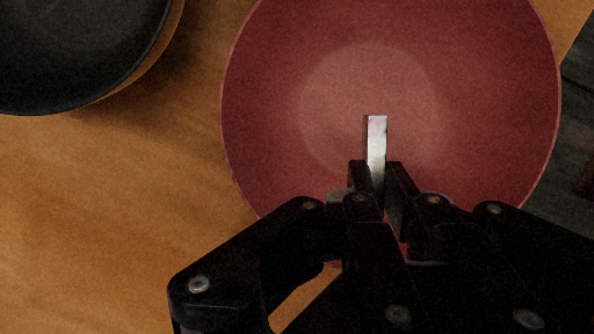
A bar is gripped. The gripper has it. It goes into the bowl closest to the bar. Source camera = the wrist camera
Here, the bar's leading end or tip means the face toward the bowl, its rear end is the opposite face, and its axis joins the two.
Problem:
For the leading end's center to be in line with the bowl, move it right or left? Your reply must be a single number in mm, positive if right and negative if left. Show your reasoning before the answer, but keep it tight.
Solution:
Leading end at [370, 172], bowl at [386, 120]
Gap along the axis ≈ 6.9 mm
Pushed straight in, it lands at [367, 169]
Its miss has a component of 16.1 px left
Scale that way ≈ 1.98 px/mm
Offset = 16.1 / 1.98 = 8.1 mm
Answer: 8.1
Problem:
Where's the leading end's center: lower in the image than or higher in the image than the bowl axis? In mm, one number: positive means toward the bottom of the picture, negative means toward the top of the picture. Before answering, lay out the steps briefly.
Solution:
Leading end at [370, 172], bowl at [386, 120]
Gap along the axis ≈ 6.9 mm
Pushed straight in, it lands at [367, 169]
Its miss has a component of 50.0 px toward the bottom of the picture
Scale that way ≈ 1.95 px/mm
Offset = 50.0 / 1.95 = 25.6 mm
Answer: 25.6
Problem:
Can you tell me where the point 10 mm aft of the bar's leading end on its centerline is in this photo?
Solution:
[374, 176]
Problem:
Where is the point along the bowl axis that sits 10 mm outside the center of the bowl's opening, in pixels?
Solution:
[390, 121]
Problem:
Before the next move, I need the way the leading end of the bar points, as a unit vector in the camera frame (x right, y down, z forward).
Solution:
[0.00, -0.14, 0.99]
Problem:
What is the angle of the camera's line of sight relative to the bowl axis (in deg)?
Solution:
13°
